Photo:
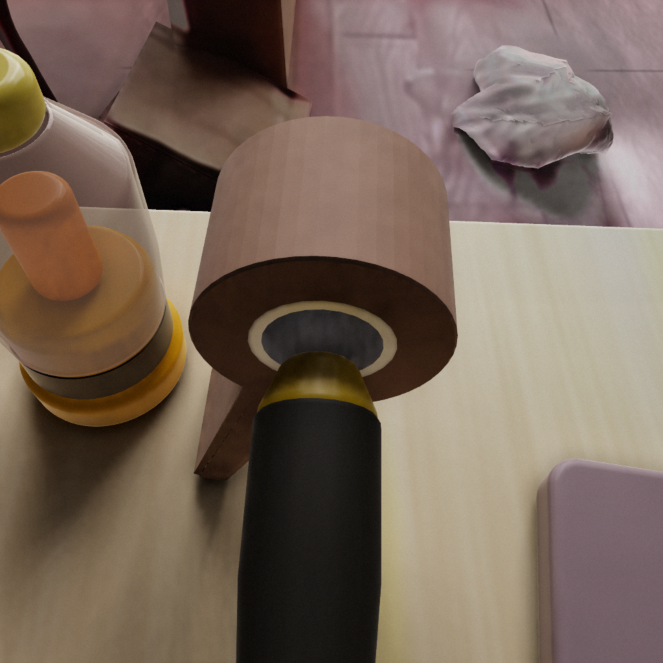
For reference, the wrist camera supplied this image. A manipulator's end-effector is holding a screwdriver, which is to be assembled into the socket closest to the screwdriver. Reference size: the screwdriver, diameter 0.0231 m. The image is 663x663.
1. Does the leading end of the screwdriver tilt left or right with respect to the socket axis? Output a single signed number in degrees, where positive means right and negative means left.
-1
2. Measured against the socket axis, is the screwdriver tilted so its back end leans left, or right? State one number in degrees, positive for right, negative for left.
1
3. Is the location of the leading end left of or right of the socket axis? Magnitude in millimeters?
0 mm
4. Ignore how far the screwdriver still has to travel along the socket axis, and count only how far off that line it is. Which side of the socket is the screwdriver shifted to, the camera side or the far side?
The camera side, 3 mm.
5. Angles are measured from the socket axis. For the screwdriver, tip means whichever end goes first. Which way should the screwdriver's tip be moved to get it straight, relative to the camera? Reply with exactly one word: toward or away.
away
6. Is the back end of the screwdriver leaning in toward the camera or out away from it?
away
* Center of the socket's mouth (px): [322, 345]
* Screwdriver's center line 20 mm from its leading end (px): [314, 464]
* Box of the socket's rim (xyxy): [261, 309, 383, 375]
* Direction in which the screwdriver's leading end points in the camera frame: [0.04, -0.89, 0.45]
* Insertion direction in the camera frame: [0.05, -0.83, 0.55]
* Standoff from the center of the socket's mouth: 5 mm
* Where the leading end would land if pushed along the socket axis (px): [321, 336]
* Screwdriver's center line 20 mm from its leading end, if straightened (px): [313, 459]
